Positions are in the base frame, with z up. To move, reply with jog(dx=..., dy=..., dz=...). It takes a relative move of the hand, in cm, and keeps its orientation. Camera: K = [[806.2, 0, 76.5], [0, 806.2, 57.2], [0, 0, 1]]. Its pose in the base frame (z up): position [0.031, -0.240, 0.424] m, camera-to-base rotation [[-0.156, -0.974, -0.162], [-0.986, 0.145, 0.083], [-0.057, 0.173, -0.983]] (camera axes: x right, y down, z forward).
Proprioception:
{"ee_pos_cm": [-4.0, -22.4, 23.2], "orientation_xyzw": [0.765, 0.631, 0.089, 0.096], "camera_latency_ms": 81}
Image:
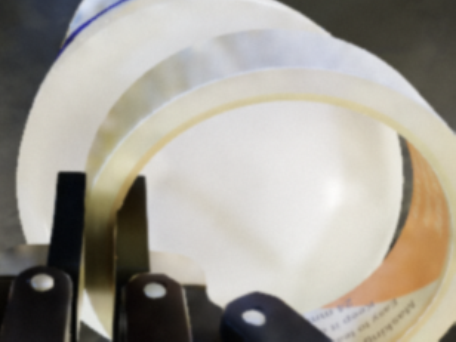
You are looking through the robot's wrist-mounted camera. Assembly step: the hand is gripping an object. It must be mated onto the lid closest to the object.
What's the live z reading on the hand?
23.2 cm
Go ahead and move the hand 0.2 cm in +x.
jog(dx=0.2, dy=0.0, dz=0.0)
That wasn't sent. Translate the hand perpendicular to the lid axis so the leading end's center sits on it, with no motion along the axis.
jog(dx=-0.2, dy=1.3, dz=0.0)
